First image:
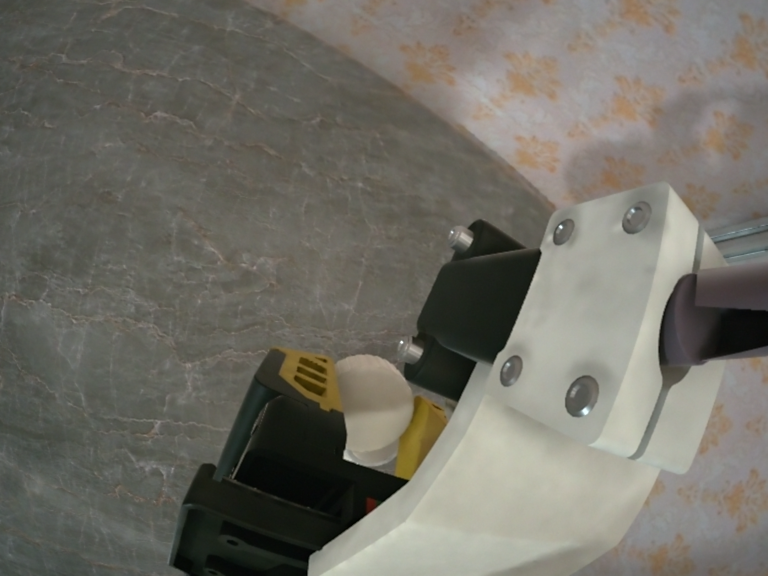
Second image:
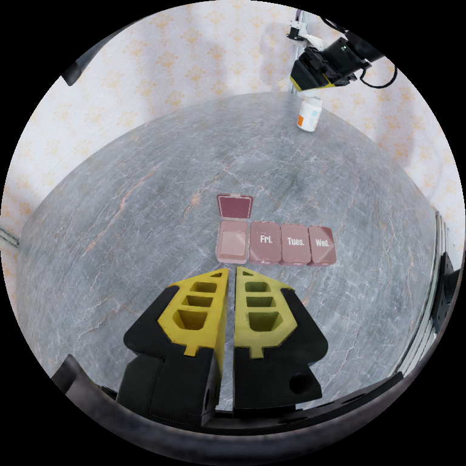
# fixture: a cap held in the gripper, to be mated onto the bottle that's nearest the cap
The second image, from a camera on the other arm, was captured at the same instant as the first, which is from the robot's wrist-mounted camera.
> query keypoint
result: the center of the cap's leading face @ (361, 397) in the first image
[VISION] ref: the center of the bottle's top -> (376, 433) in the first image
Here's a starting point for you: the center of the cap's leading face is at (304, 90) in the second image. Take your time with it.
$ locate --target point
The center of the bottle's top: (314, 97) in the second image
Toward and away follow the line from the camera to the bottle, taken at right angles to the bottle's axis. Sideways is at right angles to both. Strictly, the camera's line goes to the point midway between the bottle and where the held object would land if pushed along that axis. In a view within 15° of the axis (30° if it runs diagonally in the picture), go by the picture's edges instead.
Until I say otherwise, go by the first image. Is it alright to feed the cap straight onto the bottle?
No. Swing the cap's back end 19.7° toward the top of the picture and 5.5° to the far side, pivoting on its leading end. Move the cap 12.9 mm toward the bottom of the picture and 19.6 mm to the far side. Then slide it straight on.
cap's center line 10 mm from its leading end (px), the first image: (365, 406)
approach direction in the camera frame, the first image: [-0.44, 0.13, 0.89]
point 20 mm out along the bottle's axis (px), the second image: (316, 88)
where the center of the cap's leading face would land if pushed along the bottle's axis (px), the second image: (304, 94)
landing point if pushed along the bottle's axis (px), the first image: (354, 394)
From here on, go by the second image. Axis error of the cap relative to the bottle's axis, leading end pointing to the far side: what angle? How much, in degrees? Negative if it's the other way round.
15.8
